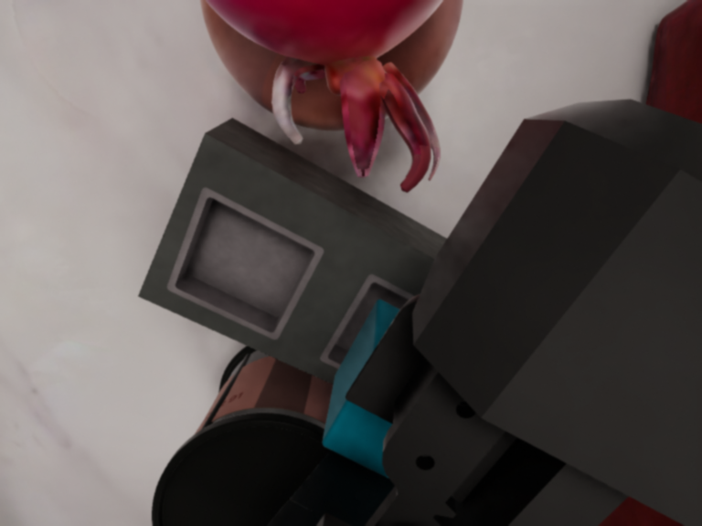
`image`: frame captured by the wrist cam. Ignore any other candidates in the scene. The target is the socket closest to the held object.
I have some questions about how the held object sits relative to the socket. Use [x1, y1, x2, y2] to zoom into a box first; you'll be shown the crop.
[270, 230, 530, 490]
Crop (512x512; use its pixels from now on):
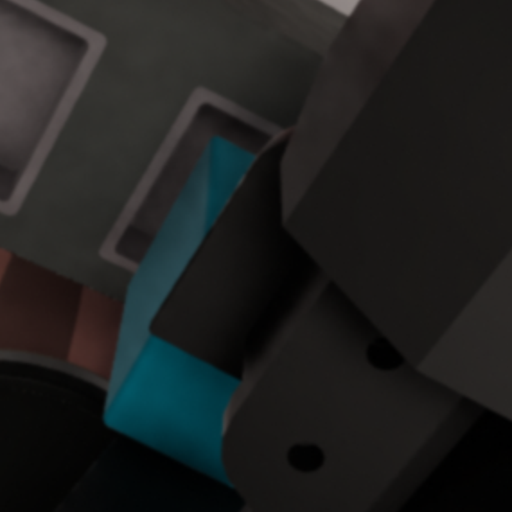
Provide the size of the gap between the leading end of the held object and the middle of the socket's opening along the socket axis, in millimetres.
9.1
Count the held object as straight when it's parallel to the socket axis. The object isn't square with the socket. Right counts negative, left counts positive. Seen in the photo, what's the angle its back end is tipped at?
3°
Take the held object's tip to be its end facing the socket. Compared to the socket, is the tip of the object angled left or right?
Right.
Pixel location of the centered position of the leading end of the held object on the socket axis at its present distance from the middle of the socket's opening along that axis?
(246, 250)
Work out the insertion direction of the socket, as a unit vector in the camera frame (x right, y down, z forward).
[0.02, -0.44, 0.90]
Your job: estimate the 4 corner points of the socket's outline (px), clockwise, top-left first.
(204, 101), (389, 197), (278, 329), (104, 248)
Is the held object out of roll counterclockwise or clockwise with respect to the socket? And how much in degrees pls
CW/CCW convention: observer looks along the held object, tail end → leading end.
2° counterclockwise
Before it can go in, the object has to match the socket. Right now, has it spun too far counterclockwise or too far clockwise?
counterclockwise
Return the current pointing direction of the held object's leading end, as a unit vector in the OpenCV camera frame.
[0.09, -0.36, 0.93]
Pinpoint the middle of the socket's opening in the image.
(243, 223)
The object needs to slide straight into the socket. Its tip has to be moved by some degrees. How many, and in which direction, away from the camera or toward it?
6 degrees, toward the camera.
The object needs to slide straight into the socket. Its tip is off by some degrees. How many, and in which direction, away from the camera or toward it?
6 degrees, away from the camera.
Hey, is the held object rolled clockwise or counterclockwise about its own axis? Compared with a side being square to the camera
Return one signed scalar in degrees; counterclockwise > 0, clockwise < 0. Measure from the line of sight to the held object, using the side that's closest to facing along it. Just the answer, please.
-33
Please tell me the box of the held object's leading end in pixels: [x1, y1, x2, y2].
[118, 131, 406, 373]
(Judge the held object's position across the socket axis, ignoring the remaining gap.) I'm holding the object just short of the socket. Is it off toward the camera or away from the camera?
It's off away from the camera.
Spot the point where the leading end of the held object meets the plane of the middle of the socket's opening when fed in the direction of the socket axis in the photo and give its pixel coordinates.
(254, 231)
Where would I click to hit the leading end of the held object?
(258, 259)
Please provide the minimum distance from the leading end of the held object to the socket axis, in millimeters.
3.2
